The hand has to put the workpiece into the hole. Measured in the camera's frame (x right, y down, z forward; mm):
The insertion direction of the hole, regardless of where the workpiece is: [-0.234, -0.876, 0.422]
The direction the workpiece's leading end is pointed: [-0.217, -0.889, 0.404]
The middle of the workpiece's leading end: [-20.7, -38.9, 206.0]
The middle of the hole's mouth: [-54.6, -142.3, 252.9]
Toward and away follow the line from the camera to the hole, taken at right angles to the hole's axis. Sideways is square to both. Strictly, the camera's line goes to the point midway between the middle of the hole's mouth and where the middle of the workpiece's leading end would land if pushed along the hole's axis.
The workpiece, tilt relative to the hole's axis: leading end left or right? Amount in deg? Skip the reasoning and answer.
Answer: 1 degree right
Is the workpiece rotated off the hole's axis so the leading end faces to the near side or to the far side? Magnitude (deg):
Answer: 1 degree to the near side
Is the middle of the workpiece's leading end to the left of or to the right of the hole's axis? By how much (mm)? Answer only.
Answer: 6.3 mm right
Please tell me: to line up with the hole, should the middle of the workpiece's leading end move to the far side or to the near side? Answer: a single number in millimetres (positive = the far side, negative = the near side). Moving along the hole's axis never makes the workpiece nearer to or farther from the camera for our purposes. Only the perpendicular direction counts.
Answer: -2.8
